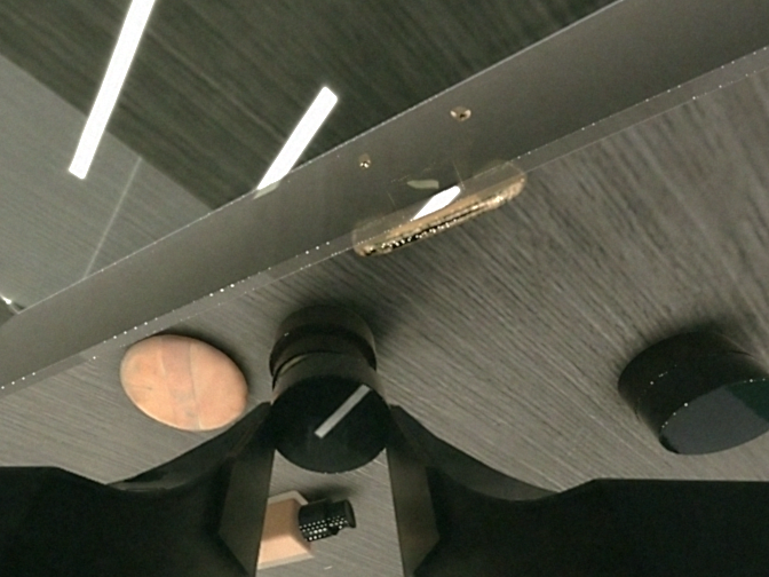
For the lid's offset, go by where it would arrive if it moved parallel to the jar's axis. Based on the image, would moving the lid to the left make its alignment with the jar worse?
No
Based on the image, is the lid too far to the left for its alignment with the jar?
No
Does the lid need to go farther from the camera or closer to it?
Closer to the camera, by 2.8 mm.
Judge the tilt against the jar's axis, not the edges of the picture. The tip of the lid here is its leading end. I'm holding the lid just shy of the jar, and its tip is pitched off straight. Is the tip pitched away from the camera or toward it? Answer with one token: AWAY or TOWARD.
AWAY
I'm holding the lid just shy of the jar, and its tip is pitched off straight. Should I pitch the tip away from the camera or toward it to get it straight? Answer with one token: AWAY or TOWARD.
TOWARD
